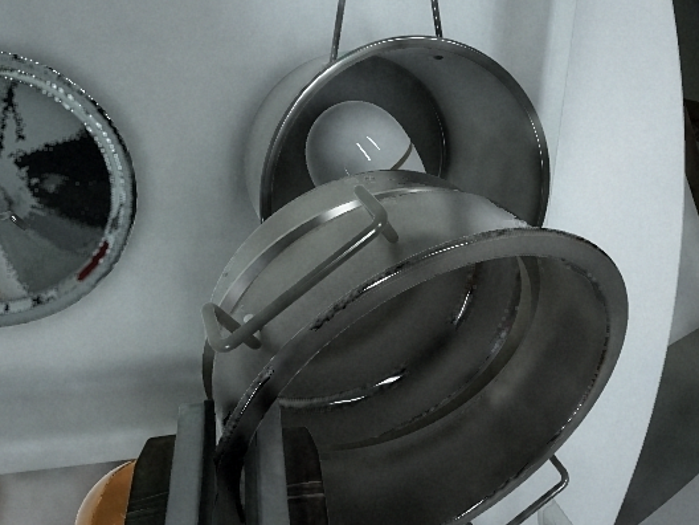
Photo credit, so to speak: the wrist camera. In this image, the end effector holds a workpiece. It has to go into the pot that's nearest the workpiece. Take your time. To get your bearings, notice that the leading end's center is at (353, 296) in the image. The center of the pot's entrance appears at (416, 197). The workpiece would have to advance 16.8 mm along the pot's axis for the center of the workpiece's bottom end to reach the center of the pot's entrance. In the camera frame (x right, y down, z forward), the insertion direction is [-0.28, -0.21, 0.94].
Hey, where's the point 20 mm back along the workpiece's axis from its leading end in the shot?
(385, 348)

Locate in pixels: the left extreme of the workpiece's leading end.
(206, 328)

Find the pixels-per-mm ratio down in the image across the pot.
3.2

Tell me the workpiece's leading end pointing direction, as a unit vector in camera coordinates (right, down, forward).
[-0.39, -0.49, 0.78]

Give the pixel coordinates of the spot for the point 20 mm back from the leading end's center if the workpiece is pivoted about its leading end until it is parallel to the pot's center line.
(377, 328)

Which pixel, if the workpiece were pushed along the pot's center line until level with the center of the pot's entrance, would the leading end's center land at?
(337, 275)

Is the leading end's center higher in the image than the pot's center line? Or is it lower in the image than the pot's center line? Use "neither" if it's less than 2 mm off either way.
lower

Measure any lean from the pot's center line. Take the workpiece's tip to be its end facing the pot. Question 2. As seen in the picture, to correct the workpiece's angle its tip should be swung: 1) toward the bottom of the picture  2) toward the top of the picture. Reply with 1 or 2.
1

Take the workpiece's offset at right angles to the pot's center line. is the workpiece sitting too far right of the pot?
no

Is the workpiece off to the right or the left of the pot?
It's off to the left.

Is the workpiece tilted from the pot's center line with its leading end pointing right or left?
left

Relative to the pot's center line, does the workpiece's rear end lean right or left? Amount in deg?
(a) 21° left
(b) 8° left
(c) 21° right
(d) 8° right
d
